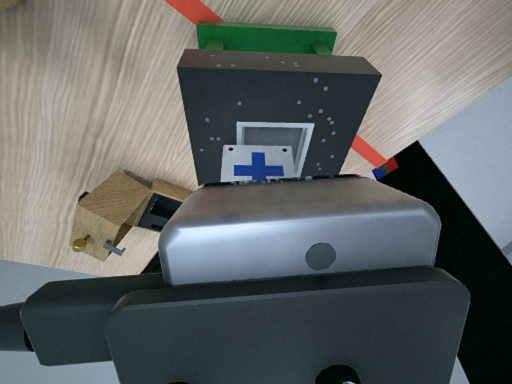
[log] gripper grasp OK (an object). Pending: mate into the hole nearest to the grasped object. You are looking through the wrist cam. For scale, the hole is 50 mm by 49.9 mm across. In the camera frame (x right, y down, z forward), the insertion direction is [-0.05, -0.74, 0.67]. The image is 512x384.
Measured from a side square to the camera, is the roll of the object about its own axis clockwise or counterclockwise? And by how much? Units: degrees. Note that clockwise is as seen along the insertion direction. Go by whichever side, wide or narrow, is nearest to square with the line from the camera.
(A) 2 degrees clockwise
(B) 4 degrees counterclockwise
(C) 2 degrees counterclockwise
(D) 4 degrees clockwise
D
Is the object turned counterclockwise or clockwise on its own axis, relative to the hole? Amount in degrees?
Counterclockwise, 1 degree
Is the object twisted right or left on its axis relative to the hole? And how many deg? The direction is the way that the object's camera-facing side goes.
Left, 1 degree
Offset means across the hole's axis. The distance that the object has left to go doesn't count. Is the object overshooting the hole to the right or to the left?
left
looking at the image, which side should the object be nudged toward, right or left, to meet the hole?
right
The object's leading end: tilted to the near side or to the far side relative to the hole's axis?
Near side
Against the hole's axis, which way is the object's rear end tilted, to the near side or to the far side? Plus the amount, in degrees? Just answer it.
Far side, 8 degrees
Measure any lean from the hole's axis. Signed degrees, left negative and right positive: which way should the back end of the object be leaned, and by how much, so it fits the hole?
+3°
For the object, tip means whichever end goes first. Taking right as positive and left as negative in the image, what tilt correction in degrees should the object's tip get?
-3°
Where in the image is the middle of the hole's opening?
[271, 153]
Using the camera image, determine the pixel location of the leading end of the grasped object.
[256, 166]
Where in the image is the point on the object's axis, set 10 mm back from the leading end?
[256, 176]
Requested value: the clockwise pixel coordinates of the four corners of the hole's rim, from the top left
[242, 126], [308, 128], [296, 175], [241, 175]
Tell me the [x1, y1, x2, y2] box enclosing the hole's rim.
[241, 126, 308, 175]
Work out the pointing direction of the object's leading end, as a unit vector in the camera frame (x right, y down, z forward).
[-0.02, -0.83, 0.56]
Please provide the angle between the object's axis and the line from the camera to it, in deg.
50 degrees
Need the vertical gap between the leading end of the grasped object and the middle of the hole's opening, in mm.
14 mm
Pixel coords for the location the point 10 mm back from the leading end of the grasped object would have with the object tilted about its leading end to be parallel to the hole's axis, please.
[256, 175]
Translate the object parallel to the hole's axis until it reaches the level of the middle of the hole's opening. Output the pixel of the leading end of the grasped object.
[255, 154]
